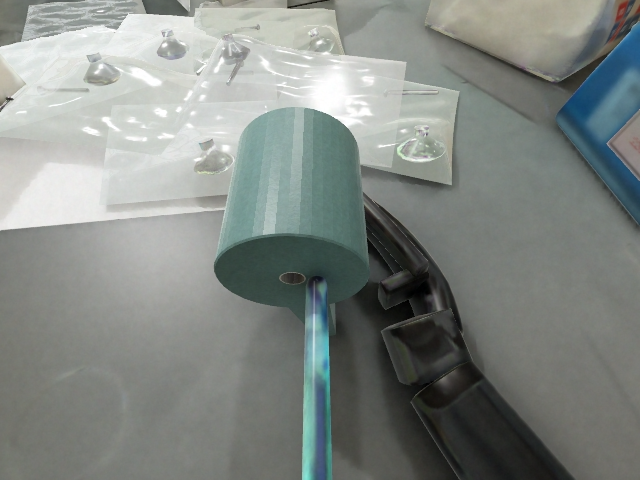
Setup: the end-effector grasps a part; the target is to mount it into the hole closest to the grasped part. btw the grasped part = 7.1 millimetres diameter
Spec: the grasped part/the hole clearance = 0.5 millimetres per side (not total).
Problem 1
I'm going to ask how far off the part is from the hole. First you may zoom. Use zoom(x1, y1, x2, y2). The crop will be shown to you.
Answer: zoom(230, 260, 370, 400)
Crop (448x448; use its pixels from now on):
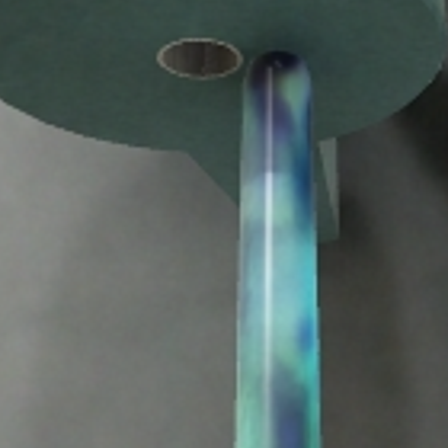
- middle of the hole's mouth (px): (200, 59)
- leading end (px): (277, 64)
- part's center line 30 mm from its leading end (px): (277, 351)
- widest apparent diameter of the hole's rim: 78 px
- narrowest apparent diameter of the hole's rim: 35 px
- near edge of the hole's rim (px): (199, 40)
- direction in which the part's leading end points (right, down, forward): [-0.01, -0.78, 0.63]
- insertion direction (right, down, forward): [0.00, -0.83, 0.55]
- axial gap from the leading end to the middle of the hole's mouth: 0.06 cm
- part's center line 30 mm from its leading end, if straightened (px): (274, 360)
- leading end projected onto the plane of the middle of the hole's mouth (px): (277, 59)
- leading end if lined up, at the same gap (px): (200, 64)
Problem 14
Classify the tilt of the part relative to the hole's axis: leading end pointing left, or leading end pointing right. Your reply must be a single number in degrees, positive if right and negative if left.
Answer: 0
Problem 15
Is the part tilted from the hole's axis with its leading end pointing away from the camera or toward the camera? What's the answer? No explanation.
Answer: away
